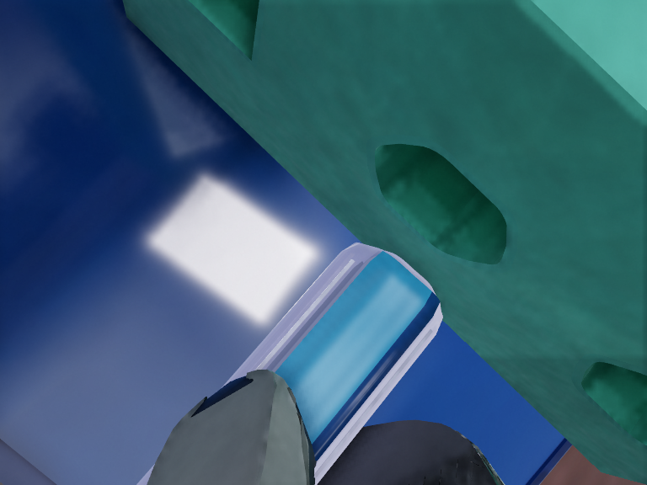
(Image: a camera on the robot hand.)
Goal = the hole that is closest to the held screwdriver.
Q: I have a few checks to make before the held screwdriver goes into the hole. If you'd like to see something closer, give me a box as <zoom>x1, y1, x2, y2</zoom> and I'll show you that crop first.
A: <zoom>247, 50, 647, 450</zoom>
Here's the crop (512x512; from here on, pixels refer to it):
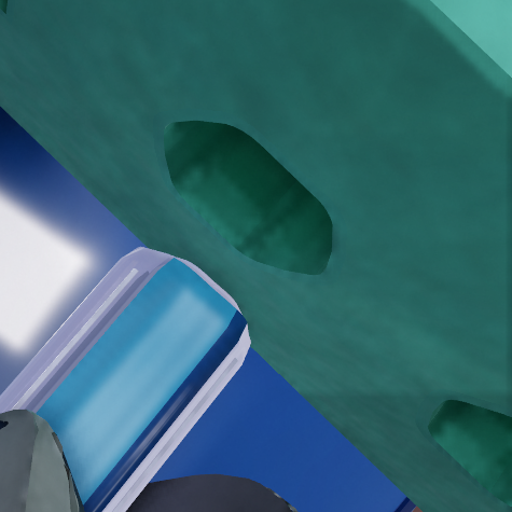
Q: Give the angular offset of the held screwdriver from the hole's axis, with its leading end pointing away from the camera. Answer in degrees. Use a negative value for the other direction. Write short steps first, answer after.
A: If it were straight, the held screwdriver would be seen about 71° from end-on
It's seen about 74° from end-on
Its tail end leans 74 - 71 = 3° away from the camera, so its leading end points toward the camera
Answer: -3
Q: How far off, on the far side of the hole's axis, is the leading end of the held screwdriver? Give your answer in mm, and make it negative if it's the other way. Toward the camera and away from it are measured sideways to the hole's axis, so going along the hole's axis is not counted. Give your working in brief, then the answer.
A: Leading end at (201, 285), hole at (242, 200)
Gap along the axis ≈ 9.0 mm
Pushed straight in, it lands at (239, 243)
Its miss has a component of 34.4 px away from the camera
Scale that way ≈ 2.99 px/mm
Offset = 34.4 / 2.99 = 11.5 mm
Answer: 11.5
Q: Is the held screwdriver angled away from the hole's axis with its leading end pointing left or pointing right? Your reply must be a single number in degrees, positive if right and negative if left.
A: -2
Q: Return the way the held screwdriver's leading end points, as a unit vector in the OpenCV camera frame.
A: [0.65, -0.73, 0.22]
